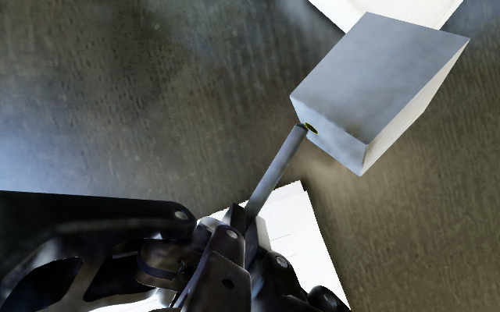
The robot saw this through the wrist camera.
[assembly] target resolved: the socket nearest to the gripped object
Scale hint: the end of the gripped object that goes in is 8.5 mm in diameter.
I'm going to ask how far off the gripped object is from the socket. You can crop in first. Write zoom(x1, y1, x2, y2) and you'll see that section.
zoom(260, 90, 360, 190)
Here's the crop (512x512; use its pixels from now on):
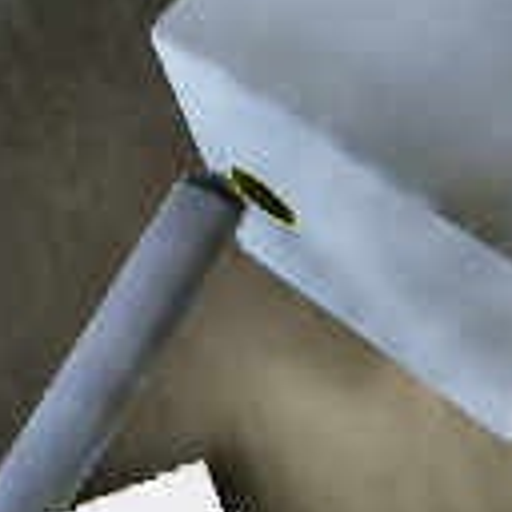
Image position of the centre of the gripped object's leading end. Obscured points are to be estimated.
(225, 176)
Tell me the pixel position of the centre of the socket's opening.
(262, 196)
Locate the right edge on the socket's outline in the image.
(294, 224)
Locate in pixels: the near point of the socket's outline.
(270, 188)
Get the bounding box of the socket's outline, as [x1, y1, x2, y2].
[229, 166, 296, 224]
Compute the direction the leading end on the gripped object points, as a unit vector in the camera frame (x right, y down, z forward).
[0.53, -0.85, 0.05]
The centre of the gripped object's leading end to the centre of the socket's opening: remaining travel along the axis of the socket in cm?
0.10 cm
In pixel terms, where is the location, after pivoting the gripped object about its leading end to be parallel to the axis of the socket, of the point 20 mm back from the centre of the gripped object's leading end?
(101, 309)
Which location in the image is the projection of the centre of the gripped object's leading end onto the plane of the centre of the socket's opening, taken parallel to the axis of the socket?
(232, 170)
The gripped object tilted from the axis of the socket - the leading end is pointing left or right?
Left
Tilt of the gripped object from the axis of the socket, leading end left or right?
Left
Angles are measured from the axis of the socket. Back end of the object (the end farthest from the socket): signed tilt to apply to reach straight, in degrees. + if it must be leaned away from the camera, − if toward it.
5°
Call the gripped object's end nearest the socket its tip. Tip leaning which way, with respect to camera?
Away from the camera.
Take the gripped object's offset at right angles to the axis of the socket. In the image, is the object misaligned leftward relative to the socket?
Yes
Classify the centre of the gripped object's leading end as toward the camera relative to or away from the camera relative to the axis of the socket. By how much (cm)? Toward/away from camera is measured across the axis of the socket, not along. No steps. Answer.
0.01 cm away
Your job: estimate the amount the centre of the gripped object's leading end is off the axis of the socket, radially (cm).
0.43
